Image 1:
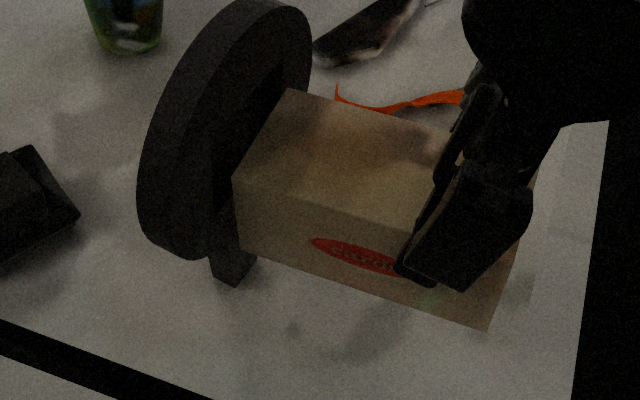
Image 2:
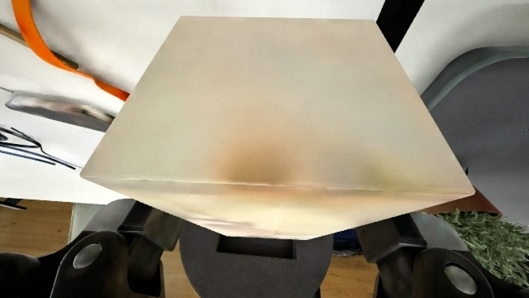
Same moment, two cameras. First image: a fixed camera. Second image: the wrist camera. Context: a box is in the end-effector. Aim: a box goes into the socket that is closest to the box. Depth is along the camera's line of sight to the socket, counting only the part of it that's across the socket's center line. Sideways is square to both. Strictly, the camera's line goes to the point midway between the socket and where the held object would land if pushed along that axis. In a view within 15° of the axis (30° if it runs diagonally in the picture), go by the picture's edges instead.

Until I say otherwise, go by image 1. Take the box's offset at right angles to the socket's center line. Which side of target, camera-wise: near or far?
Far.

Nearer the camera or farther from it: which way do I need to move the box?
Nearer the camera.

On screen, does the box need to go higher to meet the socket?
Yes

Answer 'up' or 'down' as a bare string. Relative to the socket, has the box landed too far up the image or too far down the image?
down

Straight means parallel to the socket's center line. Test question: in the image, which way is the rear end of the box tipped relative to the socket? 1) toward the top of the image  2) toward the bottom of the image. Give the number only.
1
